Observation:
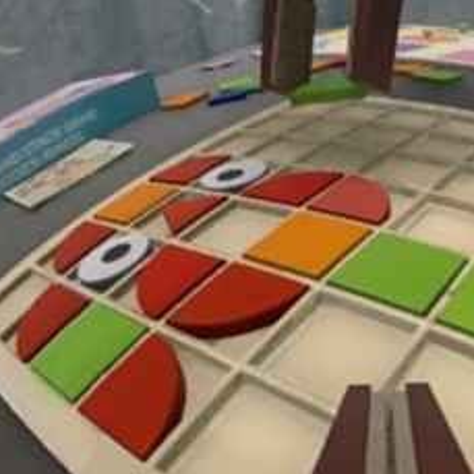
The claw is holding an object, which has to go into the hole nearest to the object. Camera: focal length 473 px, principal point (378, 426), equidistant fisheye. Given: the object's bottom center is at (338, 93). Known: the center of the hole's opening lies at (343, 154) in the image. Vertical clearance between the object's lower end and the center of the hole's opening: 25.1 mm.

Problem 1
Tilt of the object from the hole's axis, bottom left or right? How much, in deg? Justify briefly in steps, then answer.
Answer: Bottom at (338, 93)
10 mm back along its center line: (333, 67)
If it were straight, that would be at (335, 67)
The difference has a component of 2.1 px left
At about 2.91 px/mm, that's 2.1 / 2.91 = 0.7 mm
Its tail end leans asin(0.7 / 10) = 4° that way, so its bottom points right
=> Right, 4°
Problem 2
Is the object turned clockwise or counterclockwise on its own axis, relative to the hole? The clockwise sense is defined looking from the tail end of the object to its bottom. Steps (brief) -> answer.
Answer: Across its bottom, its midline runs from (303, 97) to (373, 90)
Matched to the hole, that would run from (309, 94) to (369, 93)
So it's rolled about 18° counterclockwise
=> Counterclockwise
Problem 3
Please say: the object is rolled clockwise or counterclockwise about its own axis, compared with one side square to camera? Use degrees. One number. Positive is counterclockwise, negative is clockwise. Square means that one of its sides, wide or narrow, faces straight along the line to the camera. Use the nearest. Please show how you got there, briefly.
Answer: Across its bottom, its midline runs from (303, 97) to (373, 90)
Square to the camera, that would run from (301, 99) to (374, 88)
So it's rolled about 19° clockwise
=> -19
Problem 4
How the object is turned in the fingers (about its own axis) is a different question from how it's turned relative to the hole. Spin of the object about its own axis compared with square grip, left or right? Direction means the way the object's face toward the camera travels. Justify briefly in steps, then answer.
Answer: Across its bottom, its midline runs from (303, 97) to (373, 90)
Square in the fingers, that would run from (306, 95) to (371, 91)
So it's rolled about 9° right
=> Right
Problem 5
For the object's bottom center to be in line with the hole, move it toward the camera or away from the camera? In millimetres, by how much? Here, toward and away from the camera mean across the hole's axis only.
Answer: Unclear from this view: probably between 3.0 mm toward and 7.0 mm away. I'd look again from closer, or from another side.
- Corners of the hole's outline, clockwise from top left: (293, 162), (335, 139), (391, 148), (352, 172)
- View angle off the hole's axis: 69°
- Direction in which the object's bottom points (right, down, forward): [0.11, 0.60, 0.79]
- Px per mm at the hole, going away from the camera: 0.9
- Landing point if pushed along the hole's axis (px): (343, 154)
